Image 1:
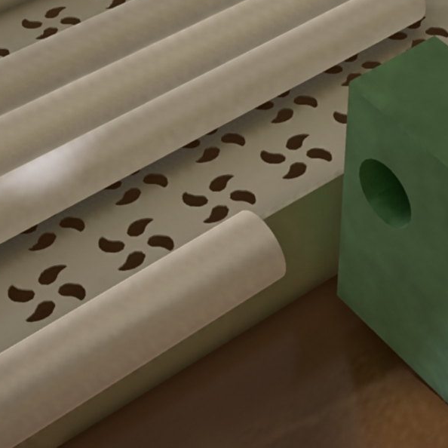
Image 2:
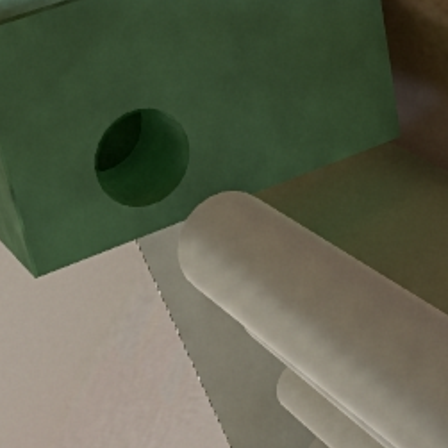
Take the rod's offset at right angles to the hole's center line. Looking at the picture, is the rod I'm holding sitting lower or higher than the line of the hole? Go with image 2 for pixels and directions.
lower
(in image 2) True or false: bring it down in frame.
False
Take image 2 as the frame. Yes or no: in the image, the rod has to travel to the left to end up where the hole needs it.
Yes
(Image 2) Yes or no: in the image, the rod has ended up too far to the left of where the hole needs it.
No
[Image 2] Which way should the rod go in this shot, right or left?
It should go left.
